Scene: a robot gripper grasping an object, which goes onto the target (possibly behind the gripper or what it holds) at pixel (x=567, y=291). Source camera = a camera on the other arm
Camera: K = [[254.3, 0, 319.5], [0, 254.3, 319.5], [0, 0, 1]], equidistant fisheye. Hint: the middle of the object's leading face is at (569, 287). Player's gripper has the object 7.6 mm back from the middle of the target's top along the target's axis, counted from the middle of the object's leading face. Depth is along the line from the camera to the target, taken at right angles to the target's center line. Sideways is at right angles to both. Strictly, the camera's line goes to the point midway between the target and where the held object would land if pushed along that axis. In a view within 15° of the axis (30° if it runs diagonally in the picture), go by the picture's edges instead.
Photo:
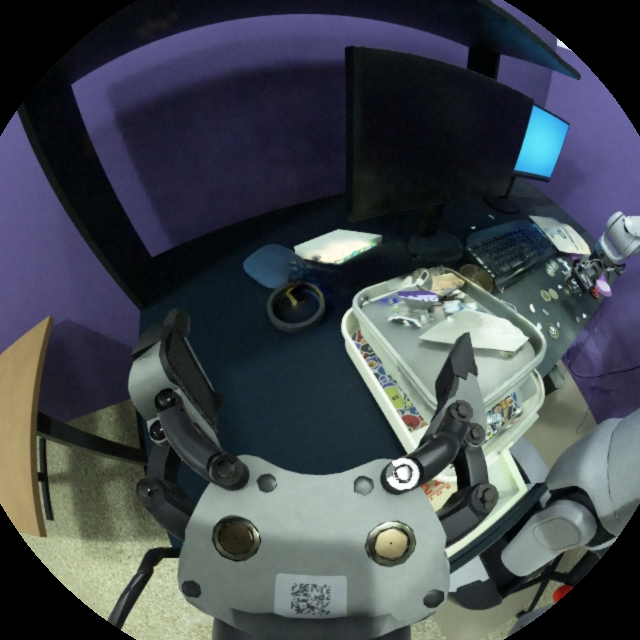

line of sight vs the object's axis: 63°
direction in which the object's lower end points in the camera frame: [0.01, 0.43, 0.90]
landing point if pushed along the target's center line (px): (568, 288)
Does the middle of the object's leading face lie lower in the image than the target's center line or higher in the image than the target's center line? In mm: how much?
Can't tell exactly from this view: probably between 15.0 mm higher and 1.0 mm higher. I'd look again from closer, or from another side.
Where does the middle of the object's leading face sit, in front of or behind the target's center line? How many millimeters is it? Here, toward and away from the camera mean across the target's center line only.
Unclear from this view: probably between 7.0 mm in front and 23.0 mm behind. A closer look or another angle would help.
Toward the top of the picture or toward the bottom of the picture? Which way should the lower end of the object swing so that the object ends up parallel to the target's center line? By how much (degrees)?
8° down
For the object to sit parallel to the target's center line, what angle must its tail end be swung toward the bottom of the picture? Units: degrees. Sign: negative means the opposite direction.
-8
